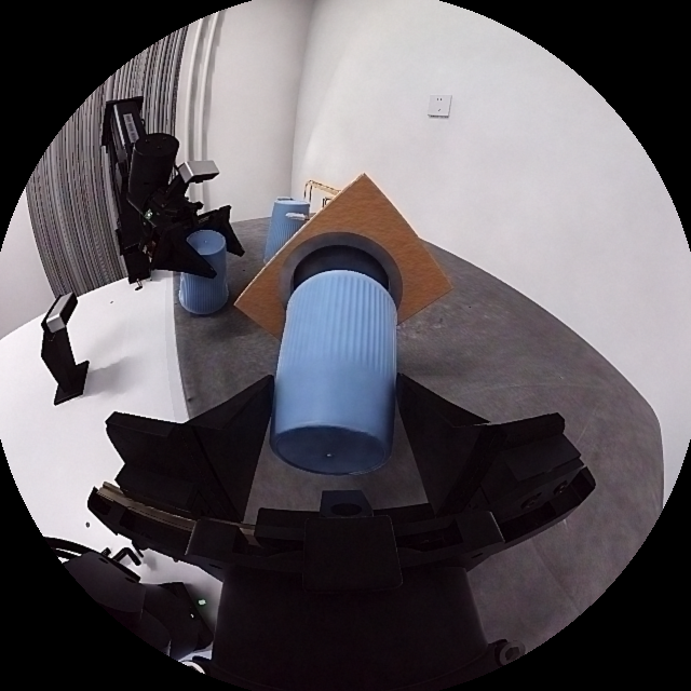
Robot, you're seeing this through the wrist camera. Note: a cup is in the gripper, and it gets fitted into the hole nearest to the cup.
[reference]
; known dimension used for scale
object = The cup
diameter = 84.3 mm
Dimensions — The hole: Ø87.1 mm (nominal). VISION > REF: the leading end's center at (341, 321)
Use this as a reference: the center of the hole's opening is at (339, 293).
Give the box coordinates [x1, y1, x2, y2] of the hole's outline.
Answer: [290, 244, 389, 332]
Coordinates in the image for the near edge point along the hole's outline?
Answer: (344, 245)
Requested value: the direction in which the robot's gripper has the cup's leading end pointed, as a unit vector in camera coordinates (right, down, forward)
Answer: [0.04, -0.64, 0.76]
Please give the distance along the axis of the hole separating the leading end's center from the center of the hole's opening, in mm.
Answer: 34.3
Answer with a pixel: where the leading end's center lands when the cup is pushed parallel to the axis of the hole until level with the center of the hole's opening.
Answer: (343, 298)
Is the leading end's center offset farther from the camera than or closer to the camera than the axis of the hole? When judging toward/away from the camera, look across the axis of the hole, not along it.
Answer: Farther
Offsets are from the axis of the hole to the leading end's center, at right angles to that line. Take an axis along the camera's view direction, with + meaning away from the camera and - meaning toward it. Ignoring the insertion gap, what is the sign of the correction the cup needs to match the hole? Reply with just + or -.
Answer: -
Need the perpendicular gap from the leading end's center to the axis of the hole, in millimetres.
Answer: 6.2
